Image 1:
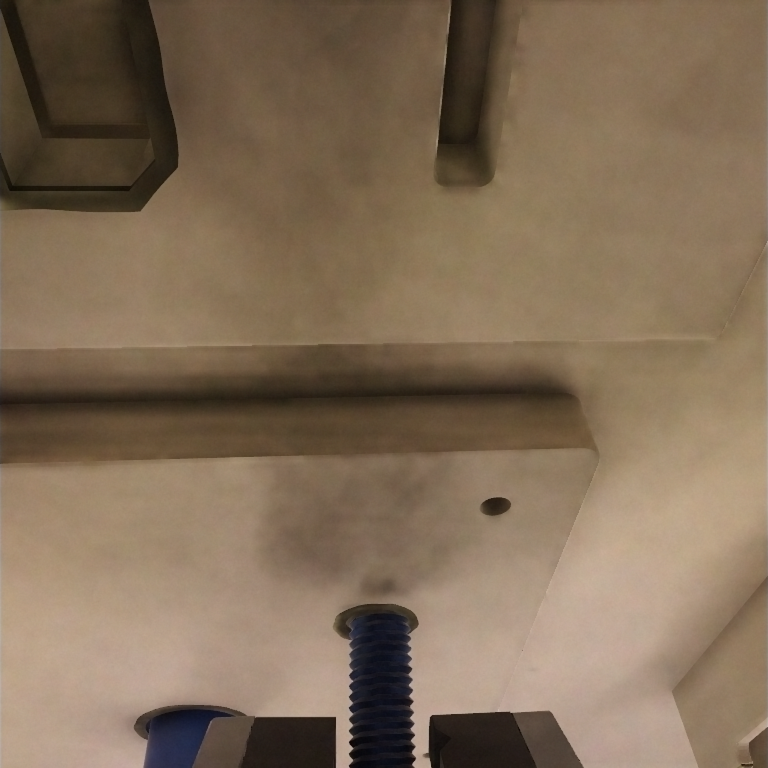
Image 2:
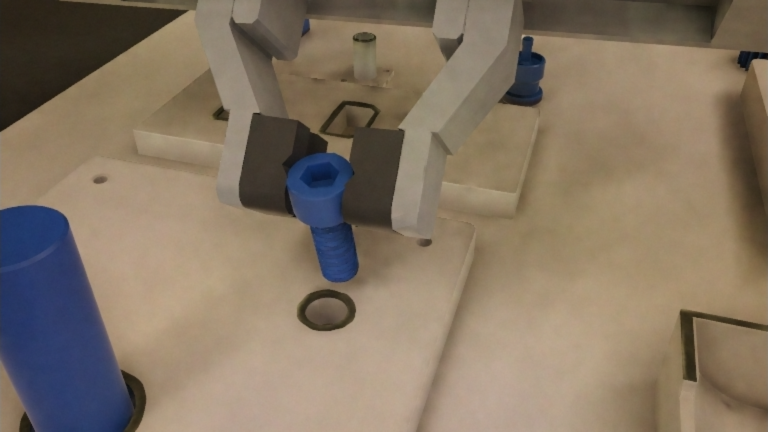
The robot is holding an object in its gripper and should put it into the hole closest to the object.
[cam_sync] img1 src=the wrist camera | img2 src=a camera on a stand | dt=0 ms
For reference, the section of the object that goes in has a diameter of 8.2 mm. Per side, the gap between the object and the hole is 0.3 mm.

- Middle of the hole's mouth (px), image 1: x=375, y=624
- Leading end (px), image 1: x=379, y=621
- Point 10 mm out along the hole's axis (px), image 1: x=379, y=693
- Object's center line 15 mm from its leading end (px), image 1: x=383, y=746
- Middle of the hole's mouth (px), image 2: x=326, y=309
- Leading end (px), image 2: x=340, y=269
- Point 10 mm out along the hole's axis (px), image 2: x=323, y=273
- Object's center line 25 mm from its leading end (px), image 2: x=322, y=186
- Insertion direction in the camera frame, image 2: [0.01, 0.81, 0.59]
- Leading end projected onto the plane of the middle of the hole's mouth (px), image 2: x=341, y=283
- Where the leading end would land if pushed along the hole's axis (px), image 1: x=378, y=594
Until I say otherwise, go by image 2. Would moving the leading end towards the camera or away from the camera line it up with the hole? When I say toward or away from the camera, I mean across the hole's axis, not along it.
Towards
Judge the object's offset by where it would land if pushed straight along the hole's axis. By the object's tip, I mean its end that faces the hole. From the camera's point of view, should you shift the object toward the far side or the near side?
The near side
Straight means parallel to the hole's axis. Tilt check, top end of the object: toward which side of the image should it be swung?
Right
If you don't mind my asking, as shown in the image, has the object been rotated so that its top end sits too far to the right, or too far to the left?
Its top end sits 6° too far to the left.
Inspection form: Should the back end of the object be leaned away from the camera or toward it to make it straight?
The back end should be leaned 10° away from the camera.
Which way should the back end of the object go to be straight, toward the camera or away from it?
Away from the camera, by 10°.
